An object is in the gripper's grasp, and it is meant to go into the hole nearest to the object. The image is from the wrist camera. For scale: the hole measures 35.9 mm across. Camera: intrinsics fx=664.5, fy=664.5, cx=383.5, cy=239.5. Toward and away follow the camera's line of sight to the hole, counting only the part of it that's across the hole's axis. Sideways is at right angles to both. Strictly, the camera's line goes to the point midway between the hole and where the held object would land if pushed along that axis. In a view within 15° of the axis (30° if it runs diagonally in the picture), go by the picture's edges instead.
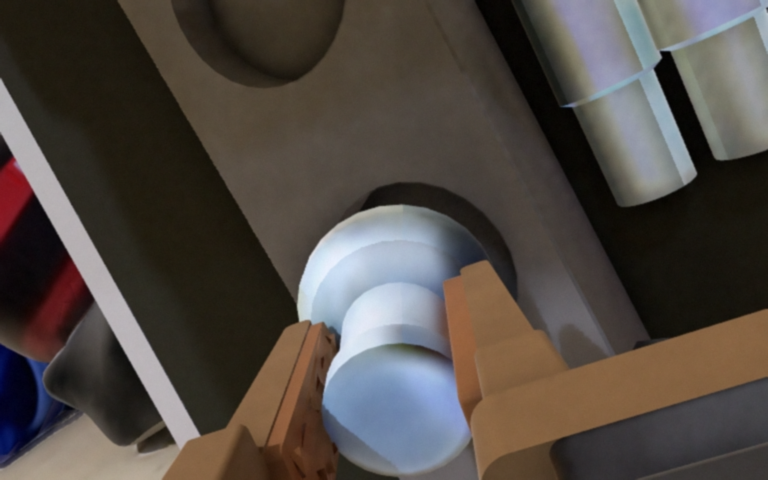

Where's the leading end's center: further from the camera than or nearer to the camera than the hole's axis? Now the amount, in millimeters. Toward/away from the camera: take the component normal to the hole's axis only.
0.5 mm further
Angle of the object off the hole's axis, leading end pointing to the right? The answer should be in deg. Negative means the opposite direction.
-17
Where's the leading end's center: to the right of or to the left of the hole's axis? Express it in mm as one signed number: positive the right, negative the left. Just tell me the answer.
-0.1
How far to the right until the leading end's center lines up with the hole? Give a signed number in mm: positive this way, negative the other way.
0.1
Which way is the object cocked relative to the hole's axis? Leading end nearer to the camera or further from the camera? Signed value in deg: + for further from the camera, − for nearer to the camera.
15
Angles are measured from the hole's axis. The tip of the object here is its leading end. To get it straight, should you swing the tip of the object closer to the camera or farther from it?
closer
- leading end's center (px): (399,299)
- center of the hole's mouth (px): (418,278)
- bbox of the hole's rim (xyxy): [329, 182, 516, 366]
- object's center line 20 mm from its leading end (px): (399,359)
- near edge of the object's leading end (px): (458,222)
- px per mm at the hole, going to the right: 5.6
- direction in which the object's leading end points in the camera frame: [0.02, -0.34, 0.94]
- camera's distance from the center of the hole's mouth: 12.0 cm
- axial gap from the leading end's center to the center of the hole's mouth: 8.3 mm
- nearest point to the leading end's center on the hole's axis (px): (401,297)
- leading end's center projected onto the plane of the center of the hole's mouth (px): (416,280)
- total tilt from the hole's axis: 22°
